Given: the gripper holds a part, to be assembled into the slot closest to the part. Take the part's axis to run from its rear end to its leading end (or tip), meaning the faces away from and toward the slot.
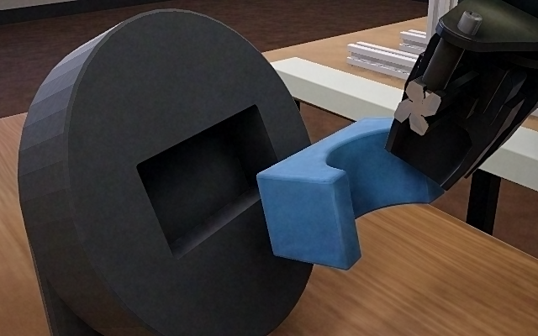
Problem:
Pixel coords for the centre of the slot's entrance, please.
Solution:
[220, 173]
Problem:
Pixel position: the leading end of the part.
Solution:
[321, 181]
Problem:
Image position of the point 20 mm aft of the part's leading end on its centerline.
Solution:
[366, 184]
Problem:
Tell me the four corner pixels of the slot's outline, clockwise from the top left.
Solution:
[132, 166], [255, 103], [286, 179], [175, 261]
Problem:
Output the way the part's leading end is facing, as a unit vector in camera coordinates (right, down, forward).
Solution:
[-0.70, -0.03, 0.72]
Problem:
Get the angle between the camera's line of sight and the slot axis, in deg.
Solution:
46
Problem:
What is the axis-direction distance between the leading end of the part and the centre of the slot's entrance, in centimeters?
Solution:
1.72
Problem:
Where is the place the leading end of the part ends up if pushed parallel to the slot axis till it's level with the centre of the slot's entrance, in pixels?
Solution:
[285, 189]
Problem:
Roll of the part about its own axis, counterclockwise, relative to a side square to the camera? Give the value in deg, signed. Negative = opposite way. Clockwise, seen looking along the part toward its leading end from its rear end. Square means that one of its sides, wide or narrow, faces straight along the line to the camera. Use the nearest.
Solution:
24
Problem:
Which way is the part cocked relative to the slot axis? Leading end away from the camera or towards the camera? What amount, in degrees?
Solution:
8° away
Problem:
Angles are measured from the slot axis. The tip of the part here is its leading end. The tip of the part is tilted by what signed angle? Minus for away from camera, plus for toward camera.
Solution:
-8°
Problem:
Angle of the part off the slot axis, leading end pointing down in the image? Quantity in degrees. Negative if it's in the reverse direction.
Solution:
-12
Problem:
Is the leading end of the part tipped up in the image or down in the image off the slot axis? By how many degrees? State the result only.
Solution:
12° up
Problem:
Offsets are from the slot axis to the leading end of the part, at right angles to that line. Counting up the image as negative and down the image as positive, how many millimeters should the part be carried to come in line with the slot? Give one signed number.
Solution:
-10.8 mm
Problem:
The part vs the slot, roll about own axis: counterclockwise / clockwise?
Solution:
Clockwise
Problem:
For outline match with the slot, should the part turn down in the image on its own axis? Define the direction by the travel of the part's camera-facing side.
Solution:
Yes
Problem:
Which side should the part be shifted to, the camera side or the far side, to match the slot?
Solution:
The camera side, 32.9 mm.
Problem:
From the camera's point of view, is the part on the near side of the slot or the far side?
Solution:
The far side.
